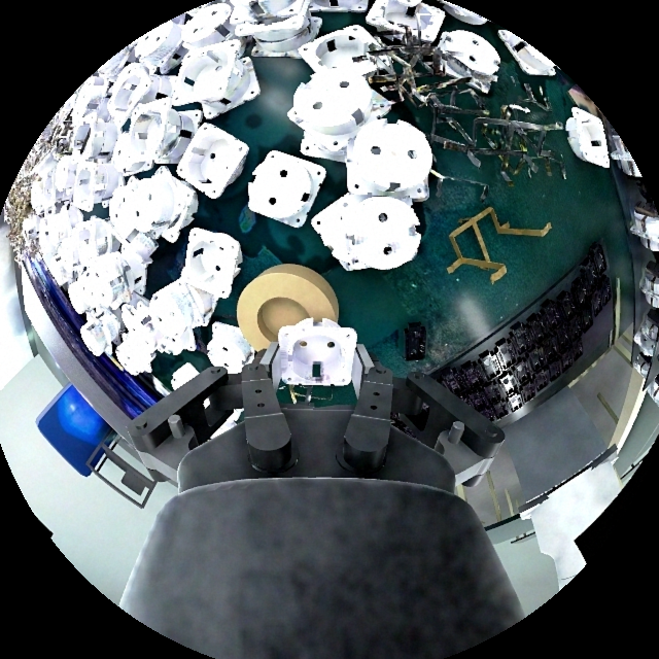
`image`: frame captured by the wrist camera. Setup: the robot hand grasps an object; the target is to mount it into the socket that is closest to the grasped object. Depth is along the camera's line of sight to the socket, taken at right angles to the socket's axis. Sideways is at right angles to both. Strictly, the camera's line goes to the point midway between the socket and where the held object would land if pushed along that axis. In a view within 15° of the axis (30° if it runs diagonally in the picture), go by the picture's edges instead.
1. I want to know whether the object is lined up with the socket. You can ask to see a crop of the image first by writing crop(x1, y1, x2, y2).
crop(150, 250, 380, 480)
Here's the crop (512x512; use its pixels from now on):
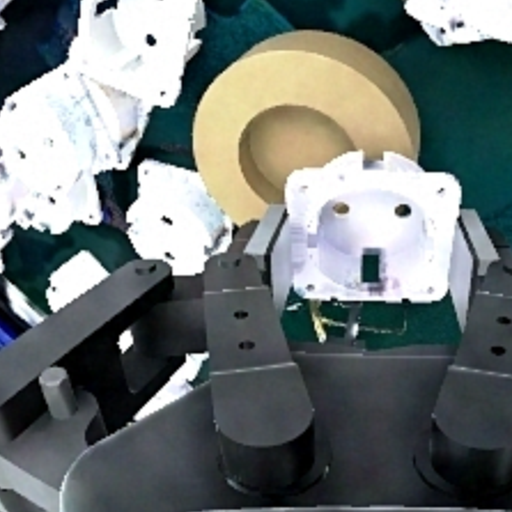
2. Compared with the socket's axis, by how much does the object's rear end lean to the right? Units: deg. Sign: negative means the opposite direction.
8
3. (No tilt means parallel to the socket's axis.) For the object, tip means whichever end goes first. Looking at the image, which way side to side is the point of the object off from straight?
Left
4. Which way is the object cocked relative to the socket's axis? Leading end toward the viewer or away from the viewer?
Away
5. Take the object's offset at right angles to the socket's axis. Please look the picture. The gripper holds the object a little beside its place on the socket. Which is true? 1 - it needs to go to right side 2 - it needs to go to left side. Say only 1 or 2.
2
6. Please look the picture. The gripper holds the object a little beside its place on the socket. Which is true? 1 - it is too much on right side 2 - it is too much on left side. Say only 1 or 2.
1
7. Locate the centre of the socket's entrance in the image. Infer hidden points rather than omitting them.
(297, 163)
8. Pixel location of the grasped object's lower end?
(372, 207)
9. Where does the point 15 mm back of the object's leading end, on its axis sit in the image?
(371, 236)
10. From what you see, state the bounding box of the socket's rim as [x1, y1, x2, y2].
[237, 104, 360, 216]
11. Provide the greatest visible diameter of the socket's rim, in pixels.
127 px
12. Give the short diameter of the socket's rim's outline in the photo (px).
106 px
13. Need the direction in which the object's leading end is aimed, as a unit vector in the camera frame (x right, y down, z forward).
[-0.04, -0.50, 0.87]
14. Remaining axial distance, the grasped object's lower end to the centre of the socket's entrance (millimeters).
10 mm
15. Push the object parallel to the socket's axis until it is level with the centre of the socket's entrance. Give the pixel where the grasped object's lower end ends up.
(377, 190)
